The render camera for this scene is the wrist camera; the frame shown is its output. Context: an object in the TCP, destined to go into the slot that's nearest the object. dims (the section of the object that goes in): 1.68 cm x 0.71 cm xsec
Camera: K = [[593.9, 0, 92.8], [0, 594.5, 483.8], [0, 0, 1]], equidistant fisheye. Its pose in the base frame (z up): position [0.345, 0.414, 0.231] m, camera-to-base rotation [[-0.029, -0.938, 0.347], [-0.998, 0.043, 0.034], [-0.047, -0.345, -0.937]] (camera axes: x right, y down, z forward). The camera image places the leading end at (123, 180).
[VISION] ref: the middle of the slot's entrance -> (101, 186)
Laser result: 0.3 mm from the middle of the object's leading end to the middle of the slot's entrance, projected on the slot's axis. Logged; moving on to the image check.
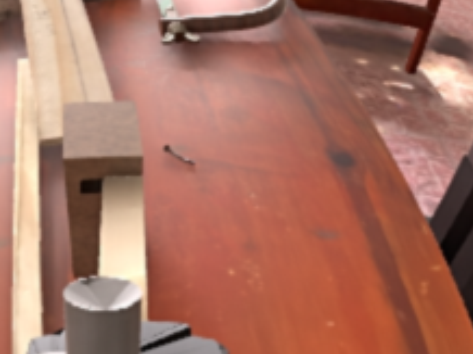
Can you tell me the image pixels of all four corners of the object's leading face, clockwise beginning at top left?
(102, 175), (142, 174), (142, 186), (103, 186)
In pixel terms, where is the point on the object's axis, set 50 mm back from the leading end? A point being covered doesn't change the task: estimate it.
(122, 268)
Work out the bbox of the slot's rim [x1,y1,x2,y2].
[80, 178, 123, 193]
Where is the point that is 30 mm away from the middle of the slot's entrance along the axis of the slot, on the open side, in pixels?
(104, 235)
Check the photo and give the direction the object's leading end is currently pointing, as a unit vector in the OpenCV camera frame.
[0.03, -0.94, 0.34]
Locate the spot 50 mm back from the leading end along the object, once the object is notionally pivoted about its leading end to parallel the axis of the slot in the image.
(131, 268)
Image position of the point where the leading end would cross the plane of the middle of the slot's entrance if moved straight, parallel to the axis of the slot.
(123, 180)
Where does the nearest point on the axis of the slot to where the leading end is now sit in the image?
(101, 186)
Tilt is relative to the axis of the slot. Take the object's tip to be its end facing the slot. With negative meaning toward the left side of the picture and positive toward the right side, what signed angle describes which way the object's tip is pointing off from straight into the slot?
+4°
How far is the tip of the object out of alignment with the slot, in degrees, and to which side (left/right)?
4 degrees, right
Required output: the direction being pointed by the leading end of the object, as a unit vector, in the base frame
[1.00, -0.06, 0.00]
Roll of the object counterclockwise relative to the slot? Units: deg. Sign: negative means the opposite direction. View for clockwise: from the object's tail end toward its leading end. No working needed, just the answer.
2
